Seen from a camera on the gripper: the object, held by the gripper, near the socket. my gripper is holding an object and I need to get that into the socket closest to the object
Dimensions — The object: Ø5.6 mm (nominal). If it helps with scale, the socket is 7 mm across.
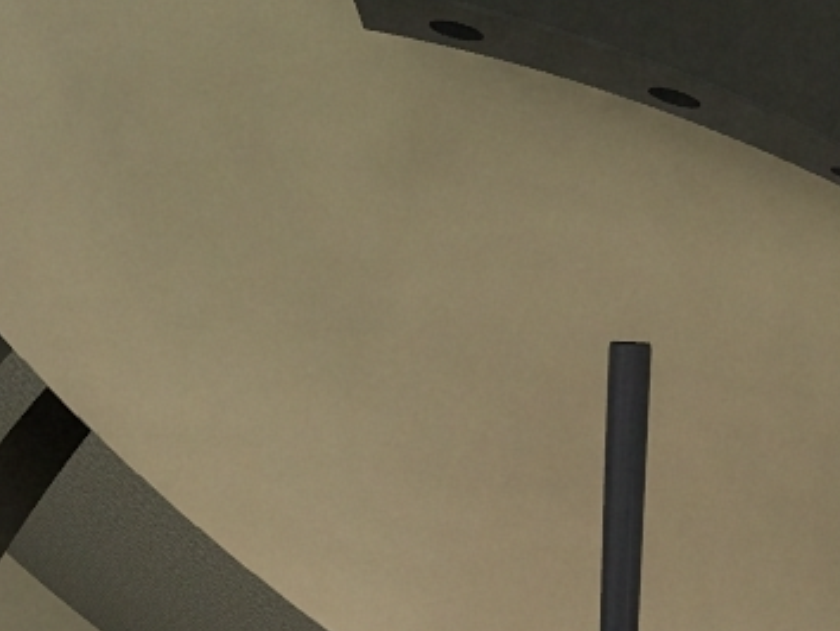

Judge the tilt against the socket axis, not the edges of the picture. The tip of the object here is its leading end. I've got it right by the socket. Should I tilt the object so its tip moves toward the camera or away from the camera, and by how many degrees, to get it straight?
Tip toward the camera, 4°
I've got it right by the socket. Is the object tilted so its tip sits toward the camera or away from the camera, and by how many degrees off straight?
Tip away from the camera, 4°
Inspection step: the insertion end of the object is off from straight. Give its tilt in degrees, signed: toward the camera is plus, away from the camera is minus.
-4°
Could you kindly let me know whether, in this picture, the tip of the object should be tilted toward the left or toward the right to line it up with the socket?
The tip should be tilted toward the right.
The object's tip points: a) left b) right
a
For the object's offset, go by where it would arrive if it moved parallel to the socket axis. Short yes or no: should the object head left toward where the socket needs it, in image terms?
Yes
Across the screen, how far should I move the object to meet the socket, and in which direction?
3.9 mm to the left
